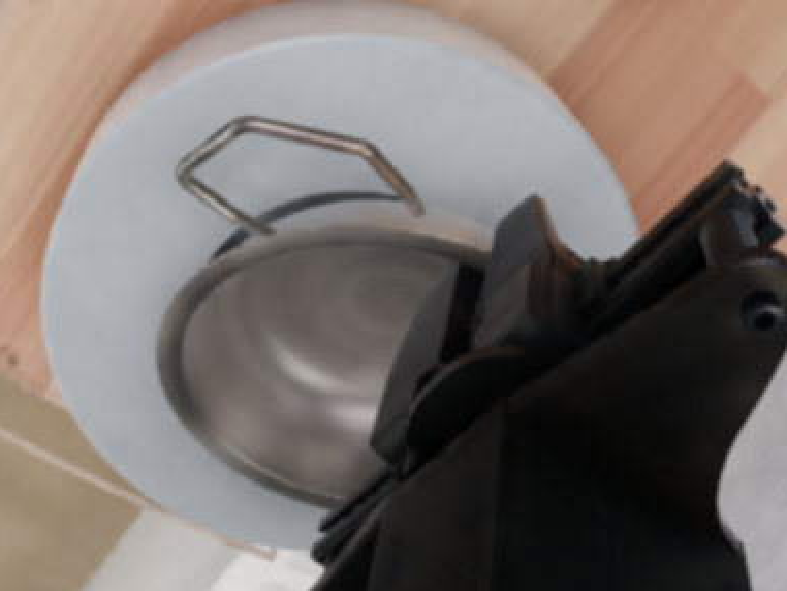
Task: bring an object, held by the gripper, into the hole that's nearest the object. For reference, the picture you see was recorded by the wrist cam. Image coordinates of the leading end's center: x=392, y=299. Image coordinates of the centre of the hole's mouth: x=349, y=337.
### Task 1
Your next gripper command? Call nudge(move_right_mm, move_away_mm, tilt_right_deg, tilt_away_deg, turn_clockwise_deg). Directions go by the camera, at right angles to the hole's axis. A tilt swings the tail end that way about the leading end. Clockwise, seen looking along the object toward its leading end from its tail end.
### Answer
nudge(-11.7, 12.8, 14, -13, 0)
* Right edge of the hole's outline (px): x=506, y=307
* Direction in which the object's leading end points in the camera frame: [-0.02, -0.58, 0.81]
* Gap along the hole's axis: 6.9 mm
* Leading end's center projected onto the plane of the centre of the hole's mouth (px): x=389, y=284
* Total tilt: 19 degrees
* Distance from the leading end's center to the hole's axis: 17.3 mm
